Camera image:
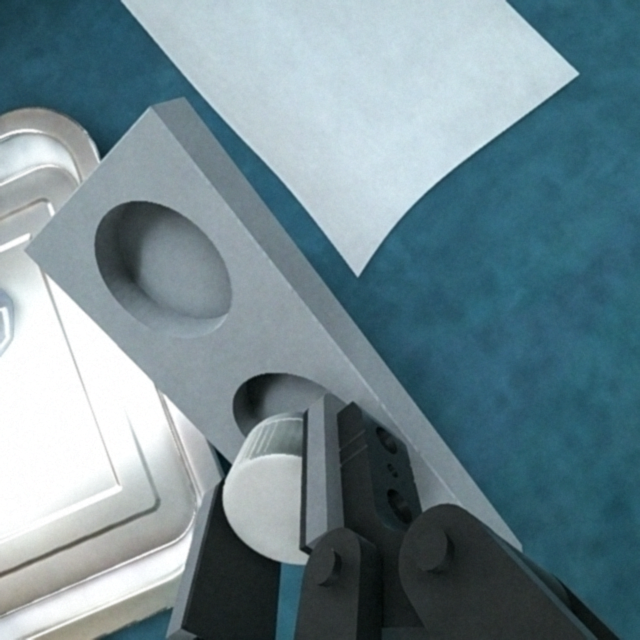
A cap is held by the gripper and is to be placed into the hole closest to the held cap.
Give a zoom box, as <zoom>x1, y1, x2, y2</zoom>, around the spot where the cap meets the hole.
<zoom>160, 310, 460, 610</zoom>
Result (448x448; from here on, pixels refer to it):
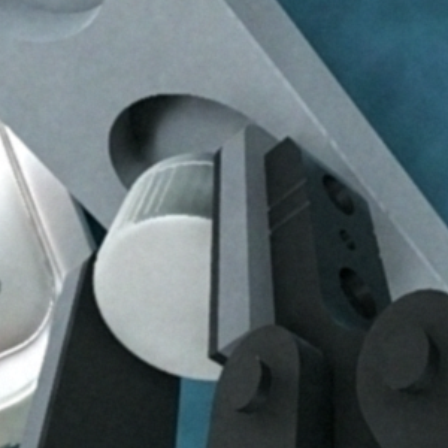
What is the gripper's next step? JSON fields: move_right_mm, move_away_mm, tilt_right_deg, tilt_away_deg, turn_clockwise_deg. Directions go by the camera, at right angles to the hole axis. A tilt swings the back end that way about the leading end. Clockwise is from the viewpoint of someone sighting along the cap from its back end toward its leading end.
{"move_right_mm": -6.8, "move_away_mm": 4.1, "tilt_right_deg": -2, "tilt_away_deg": 15, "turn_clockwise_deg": 0}
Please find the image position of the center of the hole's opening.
[199, 172]
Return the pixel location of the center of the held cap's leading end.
[213, 234]
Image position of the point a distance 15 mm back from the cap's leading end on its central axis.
[194, 297]
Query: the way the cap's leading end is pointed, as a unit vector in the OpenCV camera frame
[0.17, -0.34, 0.93]
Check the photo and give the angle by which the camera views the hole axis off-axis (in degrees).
50°
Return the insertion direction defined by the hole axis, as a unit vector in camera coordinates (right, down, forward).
[0.28, -0.53, 0.80]
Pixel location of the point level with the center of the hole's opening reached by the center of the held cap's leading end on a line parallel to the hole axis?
[237, 173]
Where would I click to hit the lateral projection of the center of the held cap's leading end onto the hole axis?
[172, 231]
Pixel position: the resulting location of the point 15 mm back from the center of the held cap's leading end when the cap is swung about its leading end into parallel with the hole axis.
[183, 310]
